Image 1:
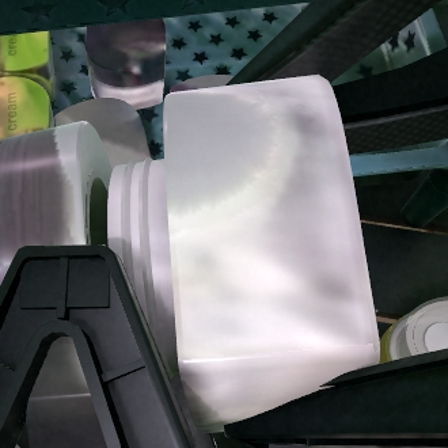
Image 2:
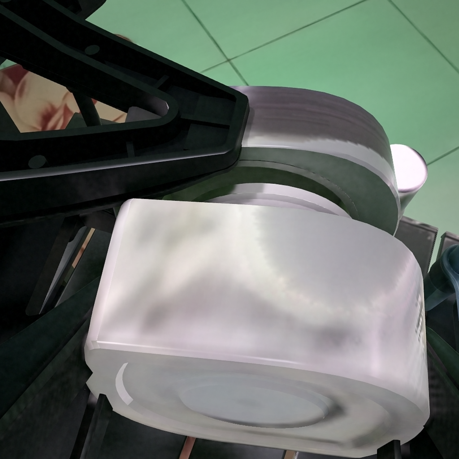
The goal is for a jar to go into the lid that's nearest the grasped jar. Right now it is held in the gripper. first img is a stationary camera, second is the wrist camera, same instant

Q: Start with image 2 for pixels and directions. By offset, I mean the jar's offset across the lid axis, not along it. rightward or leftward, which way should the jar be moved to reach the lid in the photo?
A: leftward

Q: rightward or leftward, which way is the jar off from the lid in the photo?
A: rightward

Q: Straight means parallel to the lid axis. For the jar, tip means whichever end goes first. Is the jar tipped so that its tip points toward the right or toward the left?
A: Its tip points toward the right.
